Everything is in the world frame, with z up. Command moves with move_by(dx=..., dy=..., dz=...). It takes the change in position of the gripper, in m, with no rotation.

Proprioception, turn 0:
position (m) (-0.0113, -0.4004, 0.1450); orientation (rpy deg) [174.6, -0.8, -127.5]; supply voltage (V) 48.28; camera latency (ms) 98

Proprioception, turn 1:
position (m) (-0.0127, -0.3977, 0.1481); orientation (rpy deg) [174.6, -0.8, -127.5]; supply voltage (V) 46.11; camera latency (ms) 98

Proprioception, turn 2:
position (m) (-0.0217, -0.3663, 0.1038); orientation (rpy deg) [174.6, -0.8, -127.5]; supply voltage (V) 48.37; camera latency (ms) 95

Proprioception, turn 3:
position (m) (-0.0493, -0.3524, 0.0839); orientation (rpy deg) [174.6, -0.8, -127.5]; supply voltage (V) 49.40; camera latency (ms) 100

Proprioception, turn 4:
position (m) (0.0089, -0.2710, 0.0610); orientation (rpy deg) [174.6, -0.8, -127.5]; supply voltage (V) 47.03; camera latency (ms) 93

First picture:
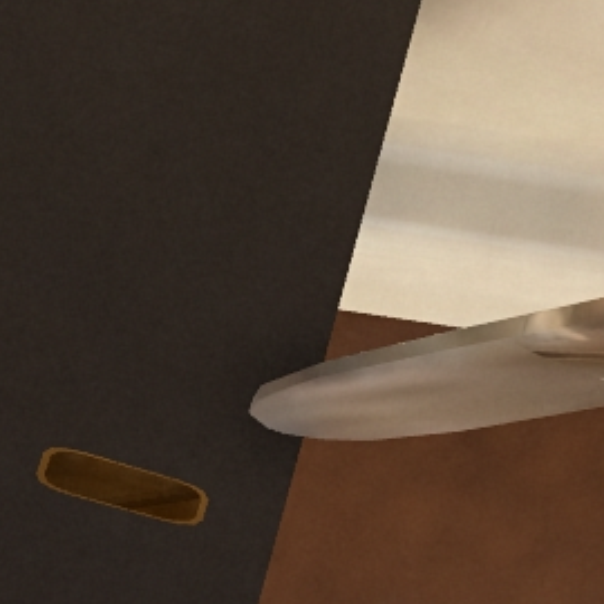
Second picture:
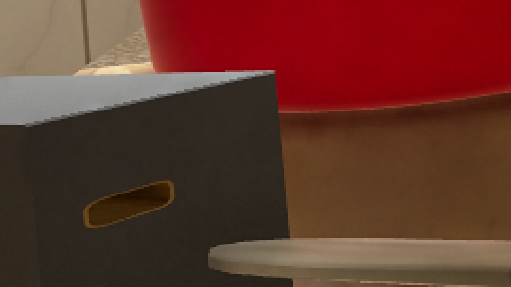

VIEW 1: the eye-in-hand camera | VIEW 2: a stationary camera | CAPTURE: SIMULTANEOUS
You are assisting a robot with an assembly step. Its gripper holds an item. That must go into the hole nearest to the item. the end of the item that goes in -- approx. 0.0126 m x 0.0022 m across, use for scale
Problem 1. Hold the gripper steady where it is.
move_by(dx=0.0000, dy=0.0000, dz=0.0000)

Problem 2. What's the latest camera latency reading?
93 ms
